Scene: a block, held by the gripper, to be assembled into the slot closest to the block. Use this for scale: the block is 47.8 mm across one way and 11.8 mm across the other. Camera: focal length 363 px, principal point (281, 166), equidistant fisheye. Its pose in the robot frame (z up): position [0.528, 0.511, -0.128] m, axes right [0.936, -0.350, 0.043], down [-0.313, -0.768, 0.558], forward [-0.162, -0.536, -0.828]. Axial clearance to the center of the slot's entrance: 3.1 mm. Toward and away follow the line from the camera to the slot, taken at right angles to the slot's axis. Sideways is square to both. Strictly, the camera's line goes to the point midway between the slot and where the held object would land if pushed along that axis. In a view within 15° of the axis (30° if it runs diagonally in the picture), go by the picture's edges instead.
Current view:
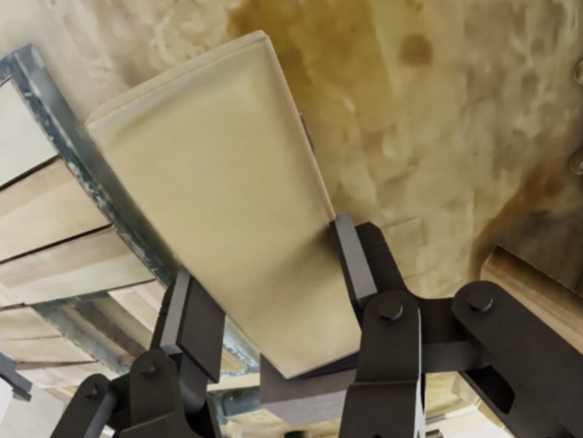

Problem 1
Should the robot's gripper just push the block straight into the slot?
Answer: No. Roll the block 12° clockwise, as seen from its tail end. Shift the block 2.5 mm nearer to the camera. Then push it straight in.
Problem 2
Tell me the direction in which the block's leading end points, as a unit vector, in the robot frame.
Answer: [-0.02, -1.00, -0.01]
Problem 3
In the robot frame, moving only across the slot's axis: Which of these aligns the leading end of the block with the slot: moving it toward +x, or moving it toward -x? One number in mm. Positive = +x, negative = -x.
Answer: 0.7
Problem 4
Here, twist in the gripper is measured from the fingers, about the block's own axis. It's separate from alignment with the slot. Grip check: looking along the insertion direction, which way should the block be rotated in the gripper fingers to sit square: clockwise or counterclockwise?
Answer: Clockwise
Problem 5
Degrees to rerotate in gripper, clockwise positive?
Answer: +8°
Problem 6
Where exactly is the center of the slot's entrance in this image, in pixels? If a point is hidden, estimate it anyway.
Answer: (332, 359)
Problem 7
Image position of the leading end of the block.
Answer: (328, 352)
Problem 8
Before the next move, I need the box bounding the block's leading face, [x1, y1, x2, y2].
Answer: [280, 323, 378, 380]
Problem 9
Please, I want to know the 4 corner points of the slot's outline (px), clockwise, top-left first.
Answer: (281, 355), (380, 332), (387, 360), (282, 382)
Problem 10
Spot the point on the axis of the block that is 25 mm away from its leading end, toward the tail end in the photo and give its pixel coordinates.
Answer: (314, 330)
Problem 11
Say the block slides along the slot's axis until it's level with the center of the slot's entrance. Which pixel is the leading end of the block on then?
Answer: (330, 355)
